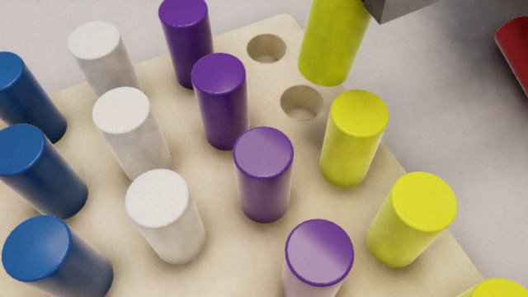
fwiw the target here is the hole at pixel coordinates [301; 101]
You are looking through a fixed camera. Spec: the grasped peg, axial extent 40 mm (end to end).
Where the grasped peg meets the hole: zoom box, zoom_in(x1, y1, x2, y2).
zoom_in(200, 0, 420, 220)
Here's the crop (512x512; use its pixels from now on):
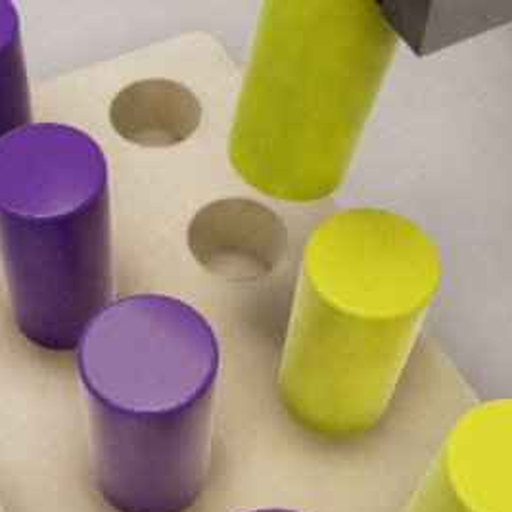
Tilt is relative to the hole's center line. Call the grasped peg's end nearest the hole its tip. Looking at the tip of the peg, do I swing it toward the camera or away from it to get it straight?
Away
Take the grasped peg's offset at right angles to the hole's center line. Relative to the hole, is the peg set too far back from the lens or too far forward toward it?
Too far forward toward the lens, 8 mm.
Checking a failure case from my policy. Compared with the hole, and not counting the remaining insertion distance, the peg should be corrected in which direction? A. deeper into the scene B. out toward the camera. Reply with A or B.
A
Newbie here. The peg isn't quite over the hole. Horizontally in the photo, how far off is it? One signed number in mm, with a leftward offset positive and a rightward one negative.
-5 mm
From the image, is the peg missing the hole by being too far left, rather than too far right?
No
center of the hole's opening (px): x=237, y=236
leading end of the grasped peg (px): x=288, y=156
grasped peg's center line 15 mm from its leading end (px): x=320, y=53
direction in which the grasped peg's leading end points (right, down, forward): [-0.11, 0.55, 0.83]
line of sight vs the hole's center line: 36°
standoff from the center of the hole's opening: 27 mm
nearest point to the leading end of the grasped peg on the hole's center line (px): x=251, y=100
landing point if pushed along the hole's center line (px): x=266, y=287
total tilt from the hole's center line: 8°
